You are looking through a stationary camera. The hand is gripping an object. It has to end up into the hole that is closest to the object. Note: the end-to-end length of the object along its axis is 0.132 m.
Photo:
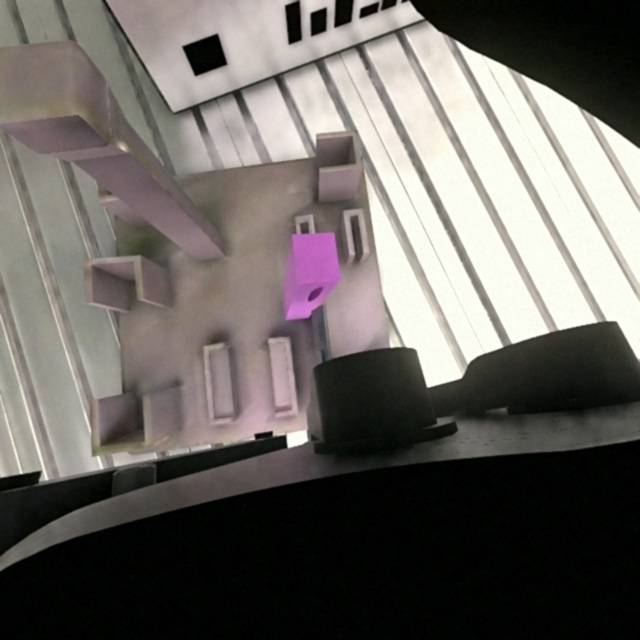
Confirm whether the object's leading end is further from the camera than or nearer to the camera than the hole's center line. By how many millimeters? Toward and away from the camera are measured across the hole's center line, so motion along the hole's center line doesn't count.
Can't tell exactly from this view: somewhere between 15.0 mm nearer and 5.0 mm nearer. I'd look again from closer, or from another side.
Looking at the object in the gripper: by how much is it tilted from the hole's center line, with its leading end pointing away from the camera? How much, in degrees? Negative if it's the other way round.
-4.4
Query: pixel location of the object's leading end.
(317, 307)
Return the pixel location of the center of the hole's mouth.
(314, 295)
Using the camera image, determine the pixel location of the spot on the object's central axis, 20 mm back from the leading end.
(322, 350)
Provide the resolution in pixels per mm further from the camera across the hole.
0.4
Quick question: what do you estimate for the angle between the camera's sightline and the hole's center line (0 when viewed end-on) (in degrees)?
77.9°
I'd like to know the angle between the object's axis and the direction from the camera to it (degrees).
85.0°
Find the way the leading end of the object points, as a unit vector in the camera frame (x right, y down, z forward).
[-0.10, -0.99, 0.04]
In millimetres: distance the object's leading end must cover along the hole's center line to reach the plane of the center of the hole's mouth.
7.5 mm
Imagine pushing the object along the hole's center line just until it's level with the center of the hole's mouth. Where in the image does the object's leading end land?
(315, 292)
